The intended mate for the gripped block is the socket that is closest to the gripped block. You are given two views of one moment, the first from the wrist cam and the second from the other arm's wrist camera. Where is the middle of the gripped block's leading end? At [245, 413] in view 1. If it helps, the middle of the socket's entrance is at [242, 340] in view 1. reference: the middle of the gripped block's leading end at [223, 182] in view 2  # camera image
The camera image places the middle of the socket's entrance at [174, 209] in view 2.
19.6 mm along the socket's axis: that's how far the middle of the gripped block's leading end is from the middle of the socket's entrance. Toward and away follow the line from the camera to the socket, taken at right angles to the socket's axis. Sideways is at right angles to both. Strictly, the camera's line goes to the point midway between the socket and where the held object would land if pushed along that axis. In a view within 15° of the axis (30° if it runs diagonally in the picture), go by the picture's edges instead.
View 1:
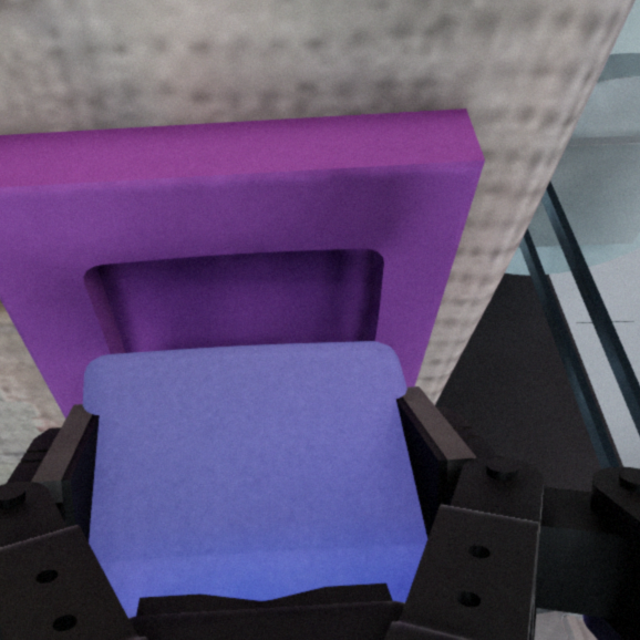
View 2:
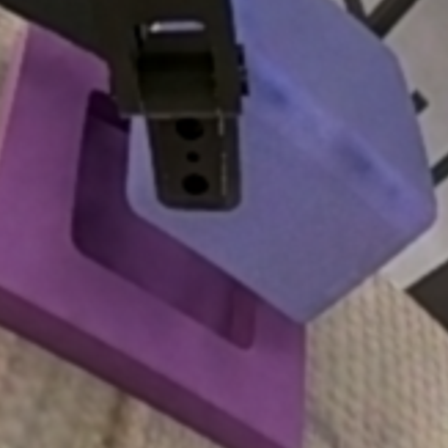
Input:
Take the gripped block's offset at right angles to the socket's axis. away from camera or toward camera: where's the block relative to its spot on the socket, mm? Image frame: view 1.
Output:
away from camera, 5.0 mm

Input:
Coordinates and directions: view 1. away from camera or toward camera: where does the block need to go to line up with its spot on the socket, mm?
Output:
toward camera, 5.0 mm

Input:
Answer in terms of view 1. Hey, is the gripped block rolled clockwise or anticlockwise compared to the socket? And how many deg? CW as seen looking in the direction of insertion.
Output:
Clockwise, 2.0 degrees

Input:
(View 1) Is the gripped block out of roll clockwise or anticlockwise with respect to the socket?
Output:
Clockwise

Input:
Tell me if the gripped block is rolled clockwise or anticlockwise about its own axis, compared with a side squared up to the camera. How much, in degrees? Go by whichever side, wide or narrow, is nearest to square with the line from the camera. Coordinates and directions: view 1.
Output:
Clockwise, 0.9 degrees
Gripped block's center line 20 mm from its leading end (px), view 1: [248, 488]
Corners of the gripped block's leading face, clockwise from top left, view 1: [85, 348], [400, 334], [361, 461], [129, 473]
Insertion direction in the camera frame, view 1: [-0.04, -0.79, 0.61]
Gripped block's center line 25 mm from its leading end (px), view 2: [273, 131]
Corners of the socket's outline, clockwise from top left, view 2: [88, 79], [255, 182], [254, 358], [63, 245]
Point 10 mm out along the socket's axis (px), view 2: [192, 191]
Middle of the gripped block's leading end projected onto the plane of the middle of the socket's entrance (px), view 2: [186, 217]
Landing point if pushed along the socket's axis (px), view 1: [242, 349]

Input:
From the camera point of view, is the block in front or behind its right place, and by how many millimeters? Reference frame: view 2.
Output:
Behind, 2.4 mm

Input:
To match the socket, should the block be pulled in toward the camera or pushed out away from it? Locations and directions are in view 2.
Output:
Pulled in
